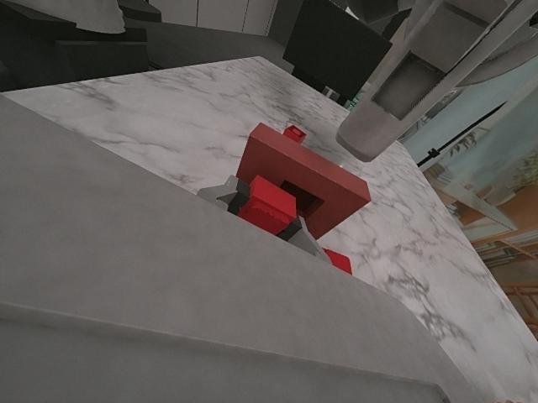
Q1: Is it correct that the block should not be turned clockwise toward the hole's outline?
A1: Yes

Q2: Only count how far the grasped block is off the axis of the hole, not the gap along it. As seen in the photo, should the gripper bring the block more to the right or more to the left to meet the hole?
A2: It should bring it more to the right.

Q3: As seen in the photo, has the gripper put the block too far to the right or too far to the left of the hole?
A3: It has put it too far to the left.

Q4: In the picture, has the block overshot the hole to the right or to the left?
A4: It has overshot to the left.

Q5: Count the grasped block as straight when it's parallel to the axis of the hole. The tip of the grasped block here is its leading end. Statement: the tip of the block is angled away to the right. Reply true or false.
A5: false
